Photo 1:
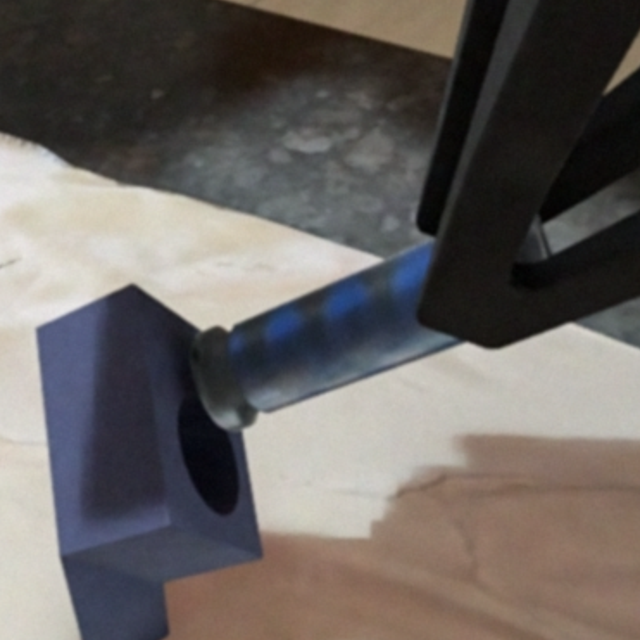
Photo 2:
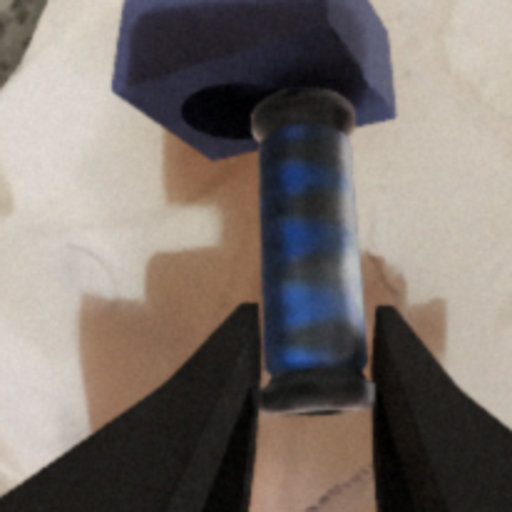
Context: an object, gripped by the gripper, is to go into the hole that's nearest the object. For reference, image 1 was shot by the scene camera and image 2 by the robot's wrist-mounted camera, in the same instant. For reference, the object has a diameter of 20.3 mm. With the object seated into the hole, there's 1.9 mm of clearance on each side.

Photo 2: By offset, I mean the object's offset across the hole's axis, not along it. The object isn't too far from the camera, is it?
No, it isn't.
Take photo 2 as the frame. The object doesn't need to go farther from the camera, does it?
Yes, it does.
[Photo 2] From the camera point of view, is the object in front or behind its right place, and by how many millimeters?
In front, 5.4 mm
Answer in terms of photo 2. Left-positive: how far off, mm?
-13.1 mm
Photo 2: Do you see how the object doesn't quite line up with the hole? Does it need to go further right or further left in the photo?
It needs to go further left.
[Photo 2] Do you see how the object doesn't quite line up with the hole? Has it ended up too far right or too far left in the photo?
It's ended up too far right.
